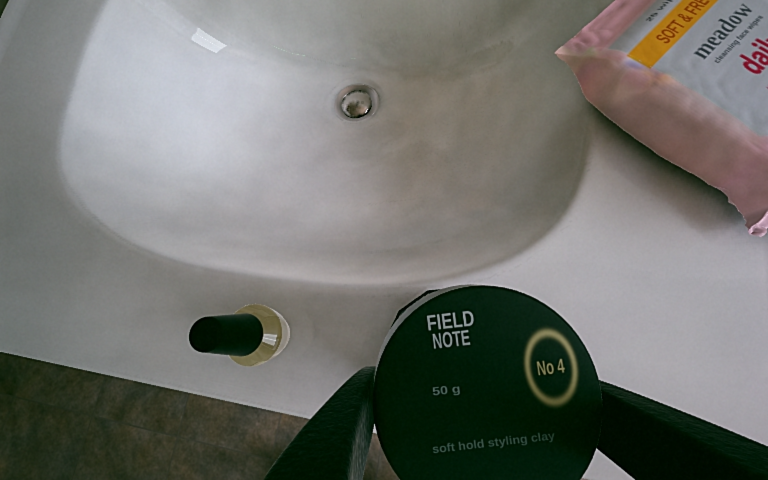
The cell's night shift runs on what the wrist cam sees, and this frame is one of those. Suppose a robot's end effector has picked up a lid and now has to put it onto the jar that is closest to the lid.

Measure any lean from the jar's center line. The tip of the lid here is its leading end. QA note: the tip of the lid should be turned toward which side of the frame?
Right
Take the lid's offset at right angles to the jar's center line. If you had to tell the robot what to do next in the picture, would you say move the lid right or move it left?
I'd say move it left.
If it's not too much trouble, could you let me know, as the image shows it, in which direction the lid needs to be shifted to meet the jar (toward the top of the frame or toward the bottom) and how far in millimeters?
Toward the top of the frame, 6 mm
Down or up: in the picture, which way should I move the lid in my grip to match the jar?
up
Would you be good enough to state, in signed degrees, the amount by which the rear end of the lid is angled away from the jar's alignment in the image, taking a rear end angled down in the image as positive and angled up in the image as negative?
+8°
